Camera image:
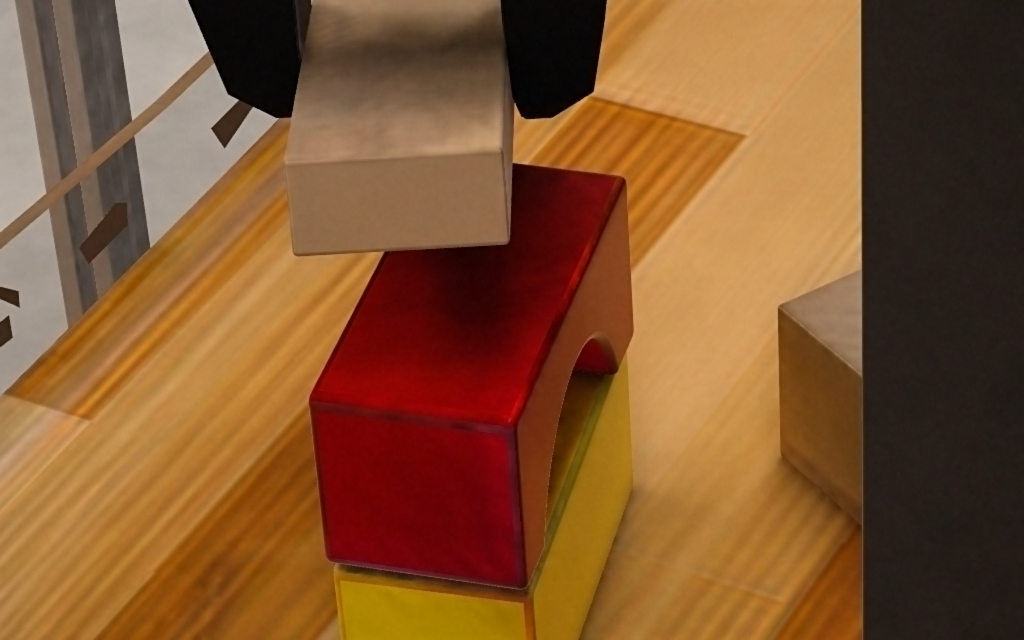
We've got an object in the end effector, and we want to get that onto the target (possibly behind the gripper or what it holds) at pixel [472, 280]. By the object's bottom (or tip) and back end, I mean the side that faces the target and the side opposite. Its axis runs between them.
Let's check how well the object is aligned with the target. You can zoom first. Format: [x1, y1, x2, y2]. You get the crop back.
[130, 0, 740, 610]
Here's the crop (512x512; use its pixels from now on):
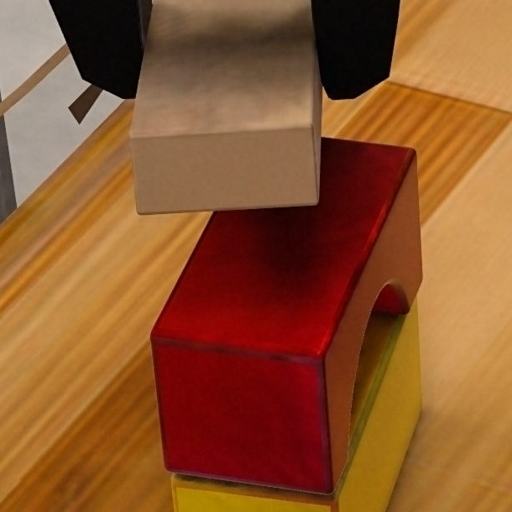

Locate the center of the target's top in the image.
(287, 235)

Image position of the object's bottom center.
(238, 106)

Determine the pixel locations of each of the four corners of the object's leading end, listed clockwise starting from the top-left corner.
(168, 20), (325, 11), (319, 206), (136, 217)

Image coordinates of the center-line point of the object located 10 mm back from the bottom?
(233, 51)

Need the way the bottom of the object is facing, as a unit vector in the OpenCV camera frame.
[0.07, 0.91, 0.42]

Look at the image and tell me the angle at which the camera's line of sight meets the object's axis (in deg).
68°

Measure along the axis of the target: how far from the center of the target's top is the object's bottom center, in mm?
11.7 mm

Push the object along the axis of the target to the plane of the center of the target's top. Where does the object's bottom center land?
(243, 162)

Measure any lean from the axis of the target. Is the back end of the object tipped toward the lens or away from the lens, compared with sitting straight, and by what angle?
Away from the lens, 12°

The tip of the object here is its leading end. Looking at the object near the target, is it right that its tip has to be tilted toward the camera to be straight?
No

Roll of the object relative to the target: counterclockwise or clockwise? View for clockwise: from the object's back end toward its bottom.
Counterclockwise

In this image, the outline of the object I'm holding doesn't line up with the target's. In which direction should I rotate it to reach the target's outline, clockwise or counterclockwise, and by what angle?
Clockwise, 16°.

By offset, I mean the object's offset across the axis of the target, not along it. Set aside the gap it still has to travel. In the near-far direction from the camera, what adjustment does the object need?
Move it nearer the camera.

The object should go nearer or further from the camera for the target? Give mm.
Nearer, 22.5 mm.
